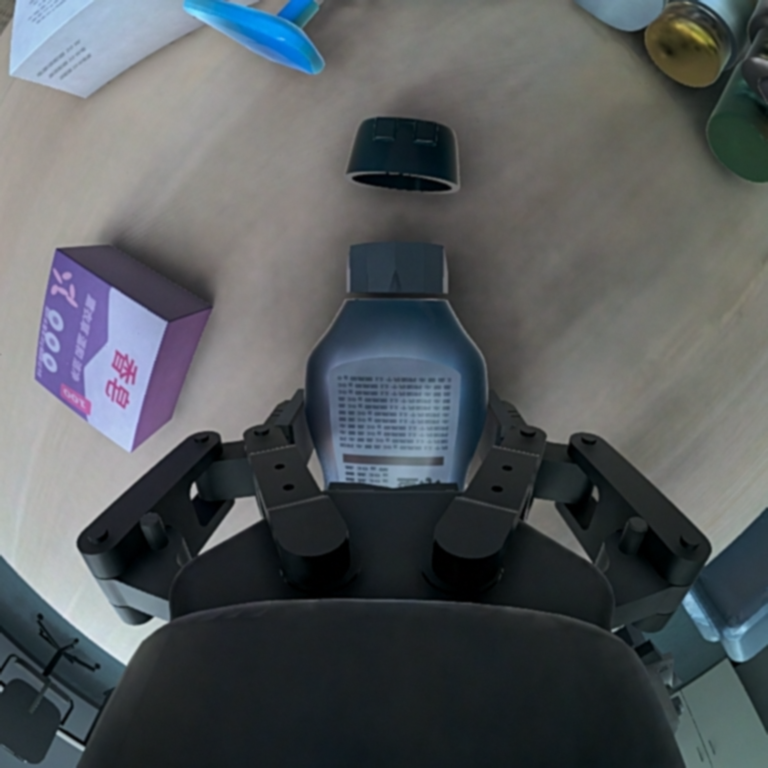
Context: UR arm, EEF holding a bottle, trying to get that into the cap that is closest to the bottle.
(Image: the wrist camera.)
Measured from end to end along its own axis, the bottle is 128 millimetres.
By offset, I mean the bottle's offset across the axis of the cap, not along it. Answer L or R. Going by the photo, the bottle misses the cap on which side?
R
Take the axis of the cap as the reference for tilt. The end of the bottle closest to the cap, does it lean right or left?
It leans left.
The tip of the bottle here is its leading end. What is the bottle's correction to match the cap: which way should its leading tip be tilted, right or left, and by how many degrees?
Right, 5.4 degrees
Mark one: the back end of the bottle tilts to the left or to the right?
right
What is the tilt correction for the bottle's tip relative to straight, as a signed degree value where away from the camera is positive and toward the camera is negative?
-7.7°
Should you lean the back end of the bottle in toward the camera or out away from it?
away
